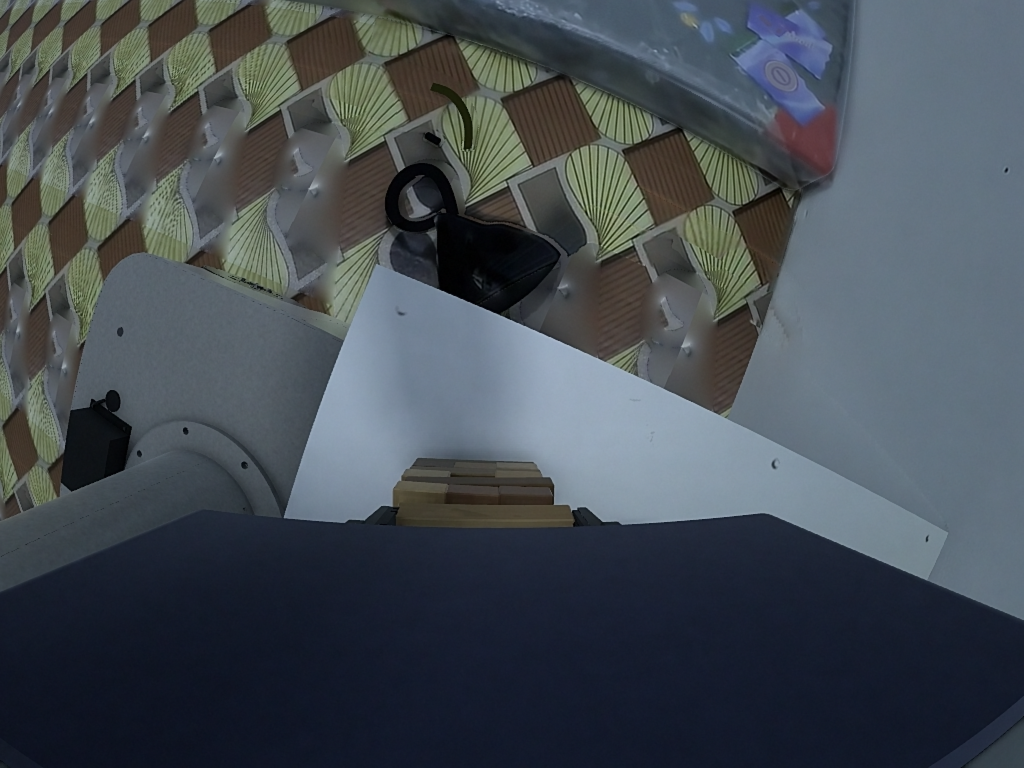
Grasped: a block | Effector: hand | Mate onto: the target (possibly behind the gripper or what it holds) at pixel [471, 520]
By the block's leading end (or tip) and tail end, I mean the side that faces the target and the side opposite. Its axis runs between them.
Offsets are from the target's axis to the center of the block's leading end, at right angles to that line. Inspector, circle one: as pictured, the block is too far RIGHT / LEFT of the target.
Right

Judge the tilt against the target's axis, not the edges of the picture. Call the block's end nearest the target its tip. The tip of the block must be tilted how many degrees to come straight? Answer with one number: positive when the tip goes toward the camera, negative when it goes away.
-8°

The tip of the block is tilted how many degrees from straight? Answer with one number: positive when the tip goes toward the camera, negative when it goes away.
+8°
